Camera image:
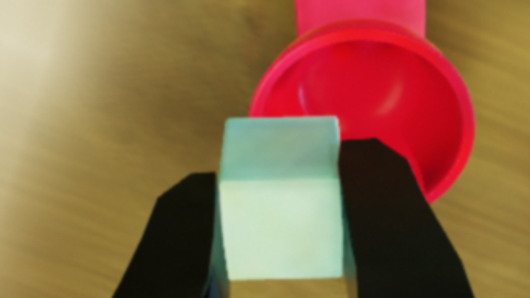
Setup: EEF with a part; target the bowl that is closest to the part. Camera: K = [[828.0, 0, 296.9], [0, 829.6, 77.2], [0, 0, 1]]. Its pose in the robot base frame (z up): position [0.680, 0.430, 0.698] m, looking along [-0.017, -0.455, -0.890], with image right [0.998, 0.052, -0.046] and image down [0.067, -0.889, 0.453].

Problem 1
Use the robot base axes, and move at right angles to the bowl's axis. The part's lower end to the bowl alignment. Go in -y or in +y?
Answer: +y

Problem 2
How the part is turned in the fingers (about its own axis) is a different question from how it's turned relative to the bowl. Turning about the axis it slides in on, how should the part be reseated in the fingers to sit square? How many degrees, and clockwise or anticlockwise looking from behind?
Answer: 3.1 degrees anticlockwise

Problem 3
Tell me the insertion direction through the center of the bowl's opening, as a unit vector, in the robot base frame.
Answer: [0.00, 0.00, -1.00]

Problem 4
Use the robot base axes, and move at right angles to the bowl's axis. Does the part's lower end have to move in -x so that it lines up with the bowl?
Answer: No

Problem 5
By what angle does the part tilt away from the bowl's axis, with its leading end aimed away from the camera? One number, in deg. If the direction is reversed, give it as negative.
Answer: -0.6

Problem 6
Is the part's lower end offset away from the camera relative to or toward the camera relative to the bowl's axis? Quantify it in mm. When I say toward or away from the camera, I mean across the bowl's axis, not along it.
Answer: Away, 7.6 mm

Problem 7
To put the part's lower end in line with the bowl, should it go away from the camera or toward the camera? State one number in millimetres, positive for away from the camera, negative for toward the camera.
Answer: -7.6

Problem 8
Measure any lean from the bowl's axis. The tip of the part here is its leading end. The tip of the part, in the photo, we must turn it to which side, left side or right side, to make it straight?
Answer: right

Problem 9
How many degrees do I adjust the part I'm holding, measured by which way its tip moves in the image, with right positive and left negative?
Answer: 3.4°
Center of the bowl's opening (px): (360, 133)
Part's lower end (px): (283, 163)
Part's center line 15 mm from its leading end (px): (282, 205)
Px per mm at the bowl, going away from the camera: 4.2
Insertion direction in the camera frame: [0.05, -0.45, 0.89]
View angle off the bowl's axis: 30.8°
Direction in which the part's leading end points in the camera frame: [-0.01, -0.46, 0.89]
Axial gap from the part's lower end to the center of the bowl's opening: 0.9 mm
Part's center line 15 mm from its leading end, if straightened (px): (278, 205)
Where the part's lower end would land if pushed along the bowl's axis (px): (283, 160)
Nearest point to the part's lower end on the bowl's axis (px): (361, 135)
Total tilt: 3.4°
